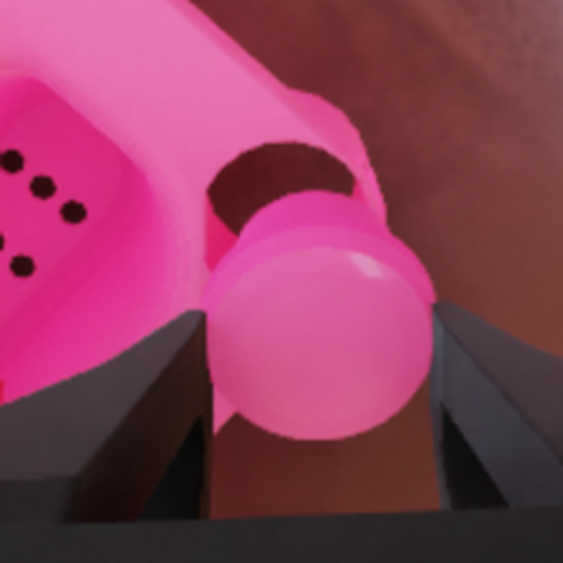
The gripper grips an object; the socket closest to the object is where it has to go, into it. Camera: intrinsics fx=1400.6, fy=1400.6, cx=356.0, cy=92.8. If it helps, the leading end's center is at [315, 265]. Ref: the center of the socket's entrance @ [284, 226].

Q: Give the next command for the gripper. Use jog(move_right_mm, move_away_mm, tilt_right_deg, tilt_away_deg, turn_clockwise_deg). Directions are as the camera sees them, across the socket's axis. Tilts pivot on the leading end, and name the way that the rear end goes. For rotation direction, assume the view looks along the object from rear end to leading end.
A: jog(-3.5, -4.5, 2, -12, 0)
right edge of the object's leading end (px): [397, 257]
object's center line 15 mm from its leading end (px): [318, 324]
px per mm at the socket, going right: 7.4
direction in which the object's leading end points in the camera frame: [-0.06, -0.38, 0.92]
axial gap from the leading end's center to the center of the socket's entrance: 5 mm
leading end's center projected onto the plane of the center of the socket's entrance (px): [313, 255]
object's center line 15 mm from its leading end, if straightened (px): [319, 300]
